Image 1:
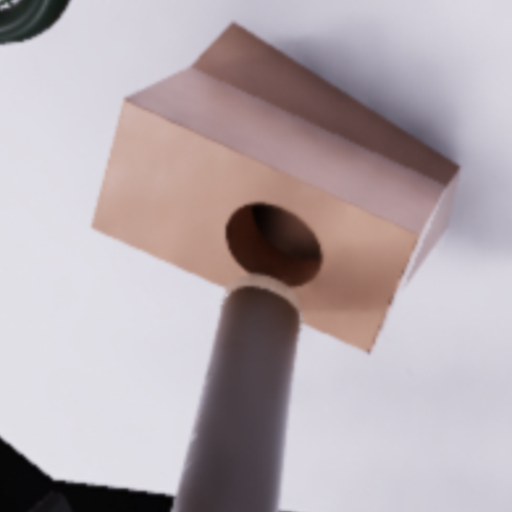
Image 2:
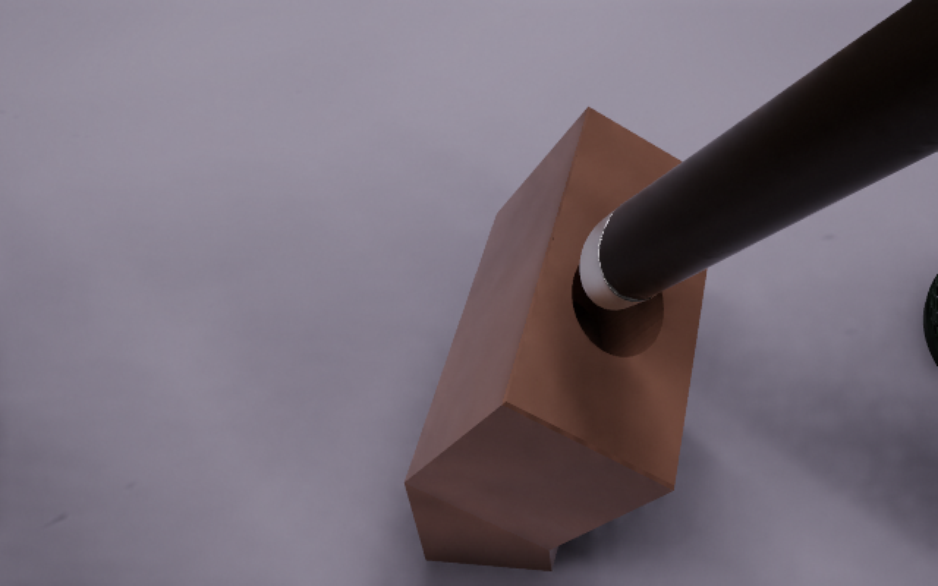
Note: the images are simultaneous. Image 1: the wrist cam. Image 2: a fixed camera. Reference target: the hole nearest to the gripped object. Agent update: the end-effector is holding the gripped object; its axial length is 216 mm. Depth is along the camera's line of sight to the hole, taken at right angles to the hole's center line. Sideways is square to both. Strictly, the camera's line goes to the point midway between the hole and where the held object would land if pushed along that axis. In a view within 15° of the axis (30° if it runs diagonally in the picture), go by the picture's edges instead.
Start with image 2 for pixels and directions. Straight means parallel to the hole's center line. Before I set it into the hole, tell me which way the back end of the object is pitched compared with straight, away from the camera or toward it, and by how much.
Toward the camera by 11°
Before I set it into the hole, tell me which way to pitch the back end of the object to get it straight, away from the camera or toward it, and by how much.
Away from the camera by 11°
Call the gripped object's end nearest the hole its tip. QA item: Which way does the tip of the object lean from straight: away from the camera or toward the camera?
The tip leans 11° away from the camera.
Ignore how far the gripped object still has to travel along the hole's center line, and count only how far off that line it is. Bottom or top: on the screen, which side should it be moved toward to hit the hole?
bottom
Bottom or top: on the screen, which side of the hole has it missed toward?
top
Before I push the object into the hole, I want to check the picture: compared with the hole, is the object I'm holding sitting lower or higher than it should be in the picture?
higher
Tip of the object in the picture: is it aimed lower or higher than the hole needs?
higher
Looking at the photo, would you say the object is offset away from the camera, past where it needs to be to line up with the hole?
No
